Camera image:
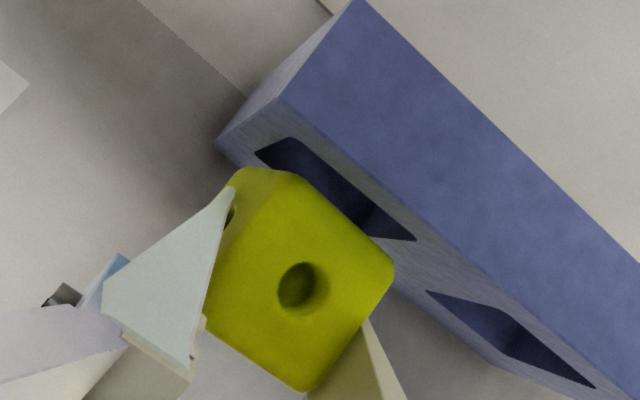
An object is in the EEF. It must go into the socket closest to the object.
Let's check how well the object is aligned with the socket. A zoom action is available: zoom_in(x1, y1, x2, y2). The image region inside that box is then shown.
zoom_in(210, 80, 530, 400)
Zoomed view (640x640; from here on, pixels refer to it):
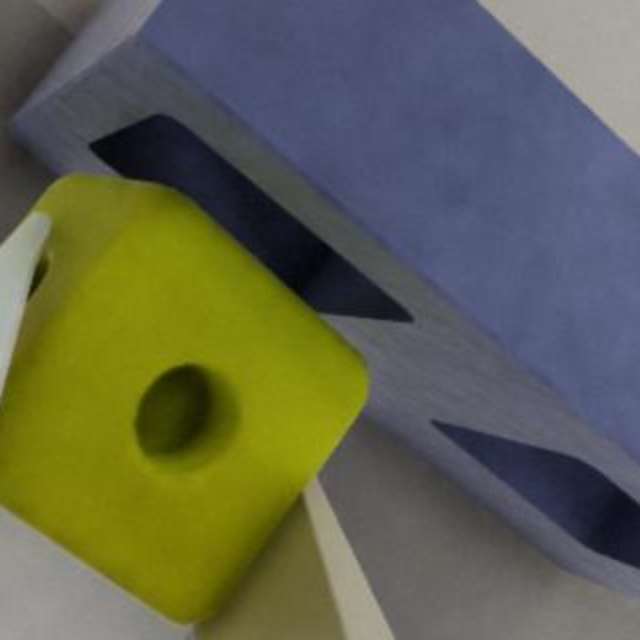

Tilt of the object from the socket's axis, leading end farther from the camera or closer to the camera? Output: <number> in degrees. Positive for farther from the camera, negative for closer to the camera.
-1

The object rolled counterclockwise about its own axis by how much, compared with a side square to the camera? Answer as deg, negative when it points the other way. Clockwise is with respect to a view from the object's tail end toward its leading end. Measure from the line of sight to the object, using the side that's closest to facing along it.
-24

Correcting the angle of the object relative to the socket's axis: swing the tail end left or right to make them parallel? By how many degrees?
right, 2°

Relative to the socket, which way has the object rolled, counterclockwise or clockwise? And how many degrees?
clockwise, 9°

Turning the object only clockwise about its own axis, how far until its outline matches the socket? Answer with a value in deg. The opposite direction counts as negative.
-9

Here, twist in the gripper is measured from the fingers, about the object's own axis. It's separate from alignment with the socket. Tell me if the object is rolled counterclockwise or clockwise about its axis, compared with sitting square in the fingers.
clockwise
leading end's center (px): (218, 262)
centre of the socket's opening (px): (237, 226)
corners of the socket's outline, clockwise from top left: (83, 145), (165, 109), (423, 324), (288, 310)
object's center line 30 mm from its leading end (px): (59, 474)
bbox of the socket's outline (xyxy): [83, 109, 423, 324]
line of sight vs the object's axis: 80°
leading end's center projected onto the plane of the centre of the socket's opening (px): (241, 229)
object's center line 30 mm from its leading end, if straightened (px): (65, 479)
